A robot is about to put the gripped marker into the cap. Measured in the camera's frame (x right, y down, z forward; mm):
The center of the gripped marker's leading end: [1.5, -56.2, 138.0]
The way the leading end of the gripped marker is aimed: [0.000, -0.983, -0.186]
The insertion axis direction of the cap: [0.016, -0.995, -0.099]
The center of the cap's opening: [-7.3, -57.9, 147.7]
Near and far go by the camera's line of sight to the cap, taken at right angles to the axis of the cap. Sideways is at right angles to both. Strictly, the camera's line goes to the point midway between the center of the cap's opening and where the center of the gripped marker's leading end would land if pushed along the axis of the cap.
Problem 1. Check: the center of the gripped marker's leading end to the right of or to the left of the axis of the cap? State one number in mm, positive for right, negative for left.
8.5
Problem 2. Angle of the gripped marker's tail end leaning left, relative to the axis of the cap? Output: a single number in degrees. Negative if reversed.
-1.0
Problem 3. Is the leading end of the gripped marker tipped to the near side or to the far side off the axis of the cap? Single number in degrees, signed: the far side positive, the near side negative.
-5.0
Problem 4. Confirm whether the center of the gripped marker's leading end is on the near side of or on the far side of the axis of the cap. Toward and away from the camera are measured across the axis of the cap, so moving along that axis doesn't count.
Near side
